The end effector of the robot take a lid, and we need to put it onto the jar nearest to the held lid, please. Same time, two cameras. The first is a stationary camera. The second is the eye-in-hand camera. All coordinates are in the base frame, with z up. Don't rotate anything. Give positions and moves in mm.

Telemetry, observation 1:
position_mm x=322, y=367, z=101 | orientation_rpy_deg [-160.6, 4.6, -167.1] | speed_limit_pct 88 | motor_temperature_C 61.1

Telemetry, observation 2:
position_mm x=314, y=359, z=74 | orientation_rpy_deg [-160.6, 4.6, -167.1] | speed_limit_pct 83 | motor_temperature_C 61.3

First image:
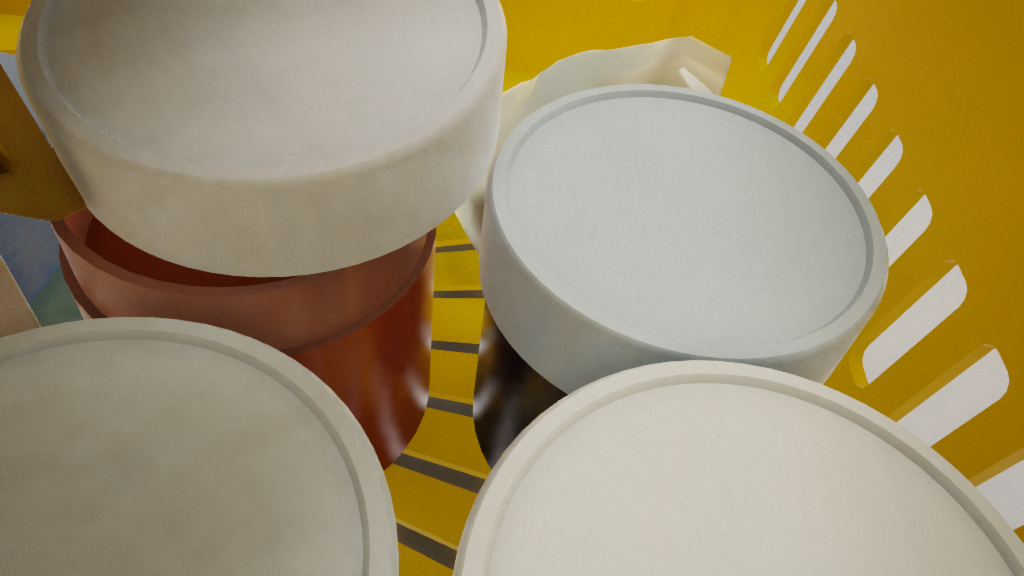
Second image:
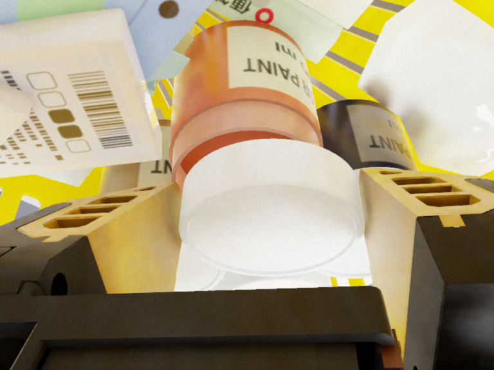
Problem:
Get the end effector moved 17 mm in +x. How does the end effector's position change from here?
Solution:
x=17, y=0, z=0
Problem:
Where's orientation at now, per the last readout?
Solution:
[-160.6, 4.6, -167.1]
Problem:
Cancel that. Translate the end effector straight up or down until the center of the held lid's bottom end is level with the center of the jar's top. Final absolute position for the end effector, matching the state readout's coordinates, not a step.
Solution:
x=314, y=359, z=69
